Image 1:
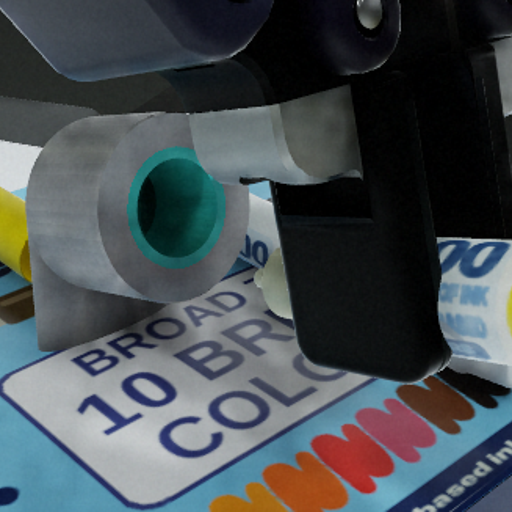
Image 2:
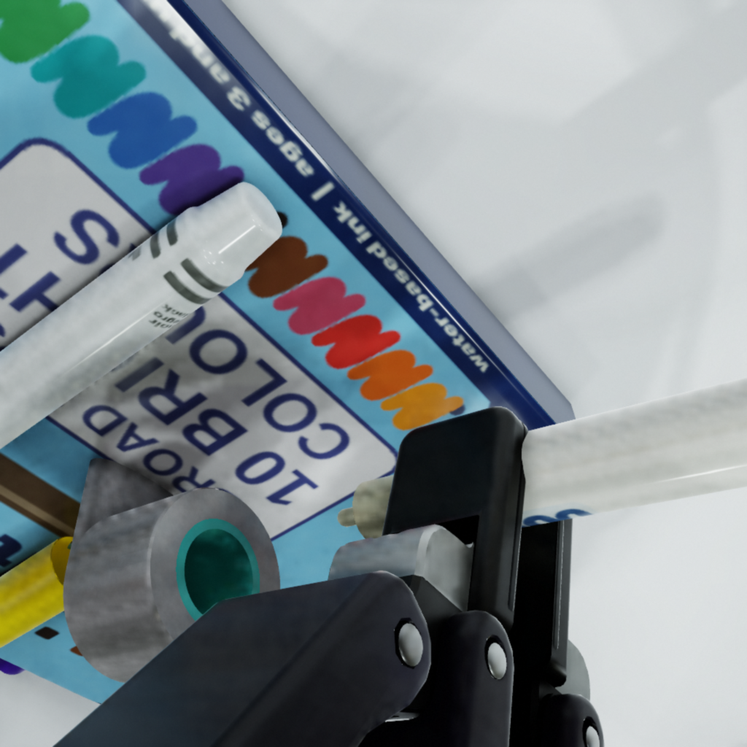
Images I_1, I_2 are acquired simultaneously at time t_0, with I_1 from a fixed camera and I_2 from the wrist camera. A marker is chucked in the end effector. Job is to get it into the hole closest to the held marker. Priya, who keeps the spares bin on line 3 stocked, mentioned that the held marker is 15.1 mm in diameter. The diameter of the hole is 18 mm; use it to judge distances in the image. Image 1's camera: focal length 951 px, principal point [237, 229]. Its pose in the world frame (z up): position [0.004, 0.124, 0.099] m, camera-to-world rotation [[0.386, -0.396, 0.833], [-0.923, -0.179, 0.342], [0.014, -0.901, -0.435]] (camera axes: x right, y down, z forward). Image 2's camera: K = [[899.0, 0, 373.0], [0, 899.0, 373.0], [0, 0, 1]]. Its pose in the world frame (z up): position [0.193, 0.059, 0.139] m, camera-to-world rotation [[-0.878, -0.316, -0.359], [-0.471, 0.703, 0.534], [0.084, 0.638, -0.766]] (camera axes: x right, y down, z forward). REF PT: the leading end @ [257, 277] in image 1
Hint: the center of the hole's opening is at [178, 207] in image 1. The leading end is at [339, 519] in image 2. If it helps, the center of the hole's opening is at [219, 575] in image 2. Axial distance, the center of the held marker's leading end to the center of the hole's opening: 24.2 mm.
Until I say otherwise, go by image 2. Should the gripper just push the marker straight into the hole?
Not yet. Swing the marker's back end 2° toward the top of the picture, pivoting on its leading end. Move the marker 4.6 mm toward the bottom of the picture and 9.3 mm nearer to the camera. Then slide it straight in.

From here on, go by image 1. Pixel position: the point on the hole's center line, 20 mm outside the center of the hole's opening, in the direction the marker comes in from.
[250, 212]

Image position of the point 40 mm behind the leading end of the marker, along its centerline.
[458, 297]

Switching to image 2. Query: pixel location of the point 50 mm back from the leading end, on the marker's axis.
[584, 466]

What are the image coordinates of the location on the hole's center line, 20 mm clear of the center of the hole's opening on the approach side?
[297, 556]

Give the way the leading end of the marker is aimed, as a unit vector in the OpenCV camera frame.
[-0.79, 0.26, 0.55]

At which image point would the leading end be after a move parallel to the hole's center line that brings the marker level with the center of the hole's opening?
[247, 543]

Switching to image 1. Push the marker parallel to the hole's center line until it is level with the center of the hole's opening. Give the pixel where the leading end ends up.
[169, 264]

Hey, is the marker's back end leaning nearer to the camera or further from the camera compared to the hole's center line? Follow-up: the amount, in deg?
Nearer, 2°

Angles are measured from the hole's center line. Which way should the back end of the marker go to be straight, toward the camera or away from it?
Away from the camera, by 2°.
